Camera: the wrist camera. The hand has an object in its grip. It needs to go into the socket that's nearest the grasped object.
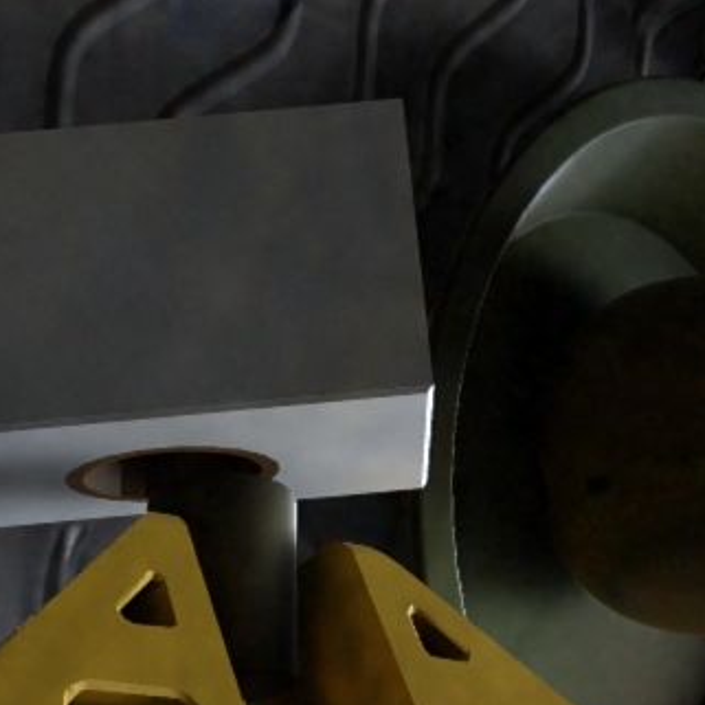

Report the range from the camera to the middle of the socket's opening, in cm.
14.0 cm
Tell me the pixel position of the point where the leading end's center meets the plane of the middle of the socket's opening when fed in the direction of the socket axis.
(220, 480)
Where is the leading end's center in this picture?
(221, 499)
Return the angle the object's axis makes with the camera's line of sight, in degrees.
68.3
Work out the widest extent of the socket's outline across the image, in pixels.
180
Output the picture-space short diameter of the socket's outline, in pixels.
46
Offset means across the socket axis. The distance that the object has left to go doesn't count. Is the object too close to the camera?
No.
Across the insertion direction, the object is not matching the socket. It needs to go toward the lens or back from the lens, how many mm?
Toward the lens, 2.9 mm.
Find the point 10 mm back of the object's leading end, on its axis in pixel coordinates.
(224, 602)
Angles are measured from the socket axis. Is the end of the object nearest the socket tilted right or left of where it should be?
right
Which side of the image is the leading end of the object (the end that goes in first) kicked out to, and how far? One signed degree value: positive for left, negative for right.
-1.7°
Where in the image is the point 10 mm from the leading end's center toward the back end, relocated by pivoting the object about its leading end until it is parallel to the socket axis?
(228, 605)
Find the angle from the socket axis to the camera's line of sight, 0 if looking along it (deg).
75.2
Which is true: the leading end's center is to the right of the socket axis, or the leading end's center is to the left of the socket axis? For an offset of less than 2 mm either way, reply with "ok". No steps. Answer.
right
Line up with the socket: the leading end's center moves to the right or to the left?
left
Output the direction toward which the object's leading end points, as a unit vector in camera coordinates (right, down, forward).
[-0.07, -0.90, 0.44]
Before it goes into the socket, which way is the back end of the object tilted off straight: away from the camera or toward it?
The back end is tilted 7.9° toward the camera.
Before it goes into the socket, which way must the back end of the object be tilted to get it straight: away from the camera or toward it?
The back end must be tilted 7.9° away from the camera.
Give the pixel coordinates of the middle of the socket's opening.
(173, 476)
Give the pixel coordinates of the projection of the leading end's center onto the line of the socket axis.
(174, 495)
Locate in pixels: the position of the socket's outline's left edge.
(82, 481)
